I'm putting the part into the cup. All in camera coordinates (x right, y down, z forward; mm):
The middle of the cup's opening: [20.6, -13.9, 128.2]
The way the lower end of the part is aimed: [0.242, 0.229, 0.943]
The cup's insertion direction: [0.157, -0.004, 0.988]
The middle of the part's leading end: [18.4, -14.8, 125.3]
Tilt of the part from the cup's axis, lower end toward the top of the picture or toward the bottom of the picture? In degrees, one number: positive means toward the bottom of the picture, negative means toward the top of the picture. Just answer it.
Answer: +13.5
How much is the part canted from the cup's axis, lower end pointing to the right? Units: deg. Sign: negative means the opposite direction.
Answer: +5.2
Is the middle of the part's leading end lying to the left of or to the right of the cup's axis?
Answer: Left
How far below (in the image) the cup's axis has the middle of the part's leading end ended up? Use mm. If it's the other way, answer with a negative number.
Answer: -0.9
